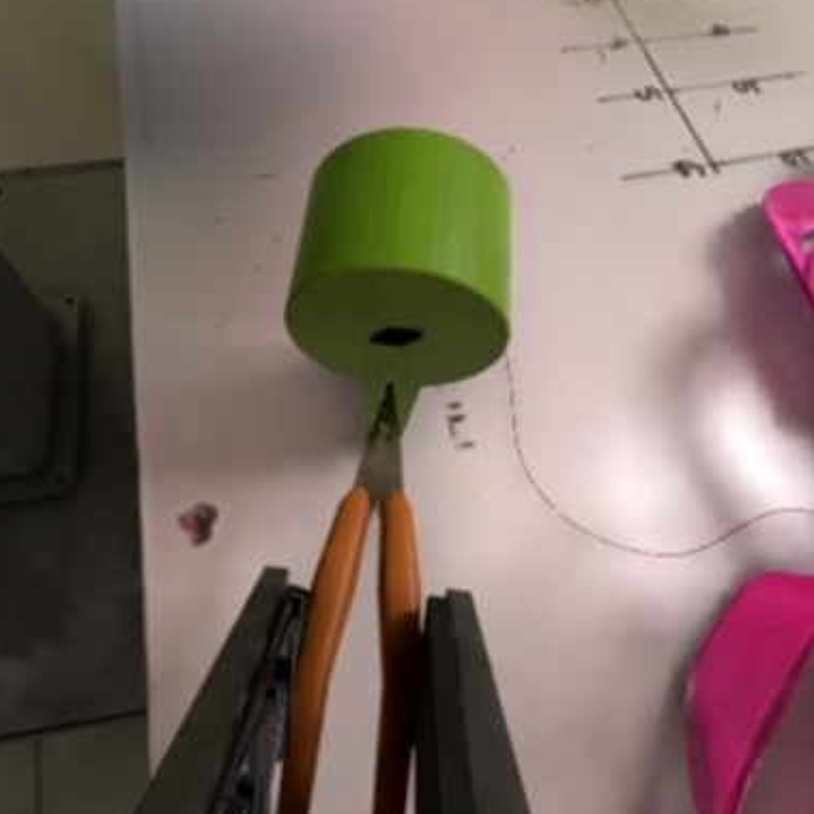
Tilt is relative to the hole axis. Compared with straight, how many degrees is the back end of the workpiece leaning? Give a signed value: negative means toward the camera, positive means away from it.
-7°
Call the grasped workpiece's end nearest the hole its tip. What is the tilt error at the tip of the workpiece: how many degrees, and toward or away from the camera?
7° away from the camera
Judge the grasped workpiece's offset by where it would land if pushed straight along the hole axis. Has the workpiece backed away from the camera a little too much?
Yes
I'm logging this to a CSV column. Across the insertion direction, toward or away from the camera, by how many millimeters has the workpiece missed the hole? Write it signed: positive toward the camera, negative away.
-8.1
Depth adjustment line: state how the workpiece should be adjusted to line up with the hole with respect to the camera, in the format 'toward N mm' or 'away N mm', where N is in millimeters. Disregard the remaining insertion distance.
toward 8.1 mm
